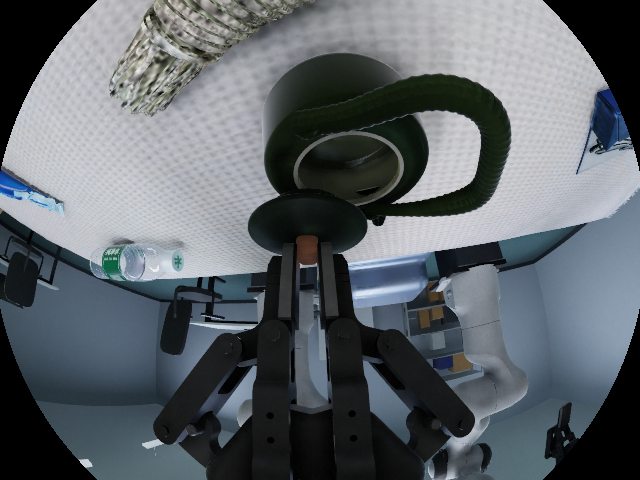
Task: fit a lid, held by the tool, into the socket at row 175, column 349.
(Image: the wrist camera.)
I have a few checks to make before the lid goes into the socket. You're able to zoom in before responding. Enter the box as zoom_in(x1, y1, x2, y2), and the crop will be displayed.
zoom_in(200, 20, 470, 290)
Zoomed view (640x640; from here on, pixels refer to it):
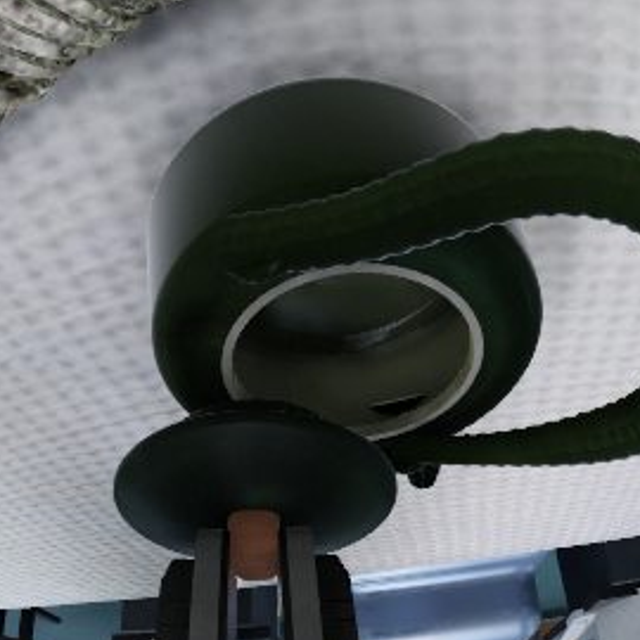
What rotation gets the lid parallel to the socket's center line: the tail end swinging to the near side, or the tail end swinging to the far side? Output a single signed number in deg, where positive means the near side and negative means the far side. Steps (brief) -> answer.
If it were straight, the lid would be seen about 57° from end-on
It's seen about 56° from end-on
Its tail end leans 57 - 56 = 1° to the near side, so its leading end points to the far side
So: -1
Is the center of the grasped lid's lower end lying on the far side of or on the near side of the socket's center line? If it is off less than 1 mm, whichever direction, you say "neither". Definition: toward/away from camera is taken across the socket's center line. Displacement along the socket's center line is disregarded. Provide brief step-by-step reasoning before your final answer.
Leading end at (255, 458), socket at (354, 369)
Gap along the axis ≈ 11.0 mm
Pushed straight in, it lands at (254, 419)
Its miss has a component of 43.3 px to the far side
Scale that way ≈ 2.8 px/mm
Offset = 43.3 / 2.8 = 15.5 mm
So: far side
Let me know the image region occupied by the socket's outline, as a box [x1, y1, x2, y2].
[231, 274, 474, 438]
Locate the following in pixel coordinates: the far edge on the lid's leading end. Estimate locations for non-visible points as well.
(264, 503)
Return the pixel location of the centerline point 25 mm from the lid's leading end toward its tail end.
(255, 559)
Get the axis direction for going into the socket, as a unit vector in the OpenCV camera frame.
[-0.03, -0.90, 0.44]
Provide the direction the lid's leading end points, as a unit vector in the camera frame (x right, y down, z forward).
[-0.03, -0.89, 0.46]
